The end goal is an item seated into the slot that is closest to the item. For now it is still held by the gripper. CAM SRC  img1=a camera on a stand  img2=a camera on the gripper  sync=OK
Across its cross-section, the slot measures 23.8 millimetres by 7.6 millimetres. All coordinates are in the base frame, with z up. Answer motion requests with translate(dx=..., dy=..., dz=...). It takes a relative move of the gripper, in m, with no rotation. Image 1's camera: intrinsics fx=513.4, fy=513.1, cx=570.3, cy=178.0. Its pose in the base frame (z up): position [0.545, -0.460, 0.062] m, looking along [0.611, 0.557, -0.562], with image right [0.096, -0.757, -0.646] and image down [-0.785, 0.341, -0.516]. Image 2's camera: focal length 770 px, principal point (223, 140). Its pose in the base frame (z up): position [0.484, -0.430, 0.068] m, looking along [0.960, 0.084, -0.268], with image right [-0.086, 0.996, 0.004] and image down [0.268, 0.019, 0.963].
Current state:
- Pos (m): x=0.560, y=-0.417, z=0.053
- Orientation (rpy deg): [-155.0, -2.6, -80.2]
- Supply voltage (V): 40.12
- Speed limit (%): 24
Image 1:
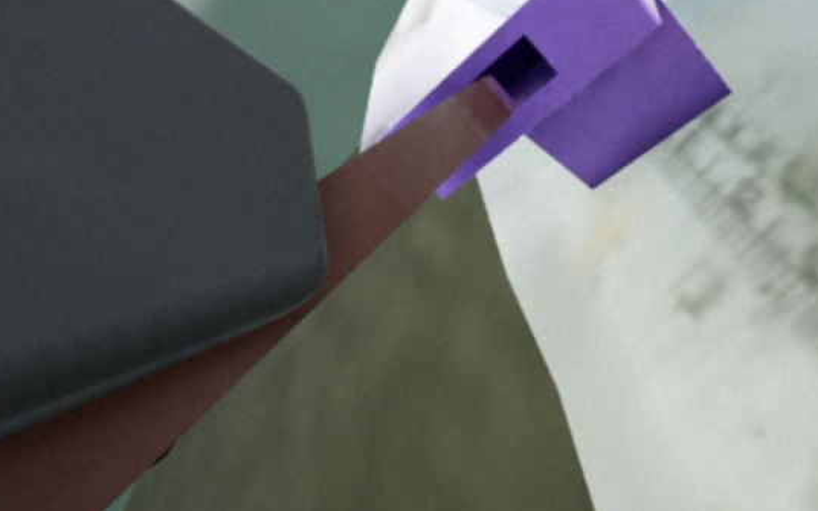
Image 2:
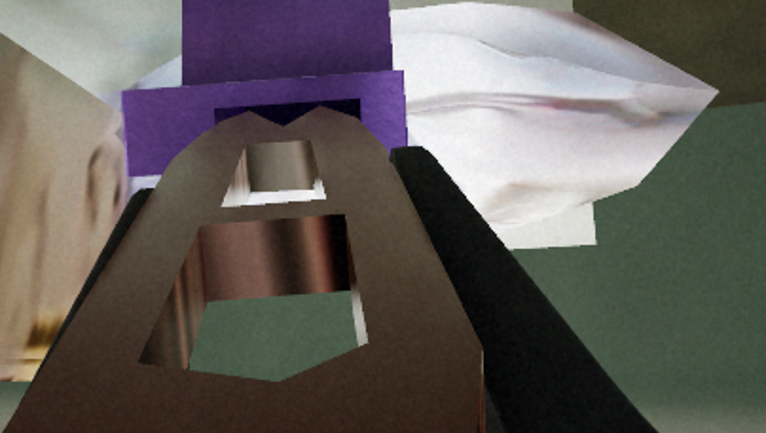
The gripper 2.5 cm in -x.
translate(dx=-0.025, dy=0.000, dz=0.000)
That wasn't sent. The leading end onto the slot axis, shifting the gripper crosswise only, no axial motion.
translate(dx=0.000, dy=0.000, dz=0.000)
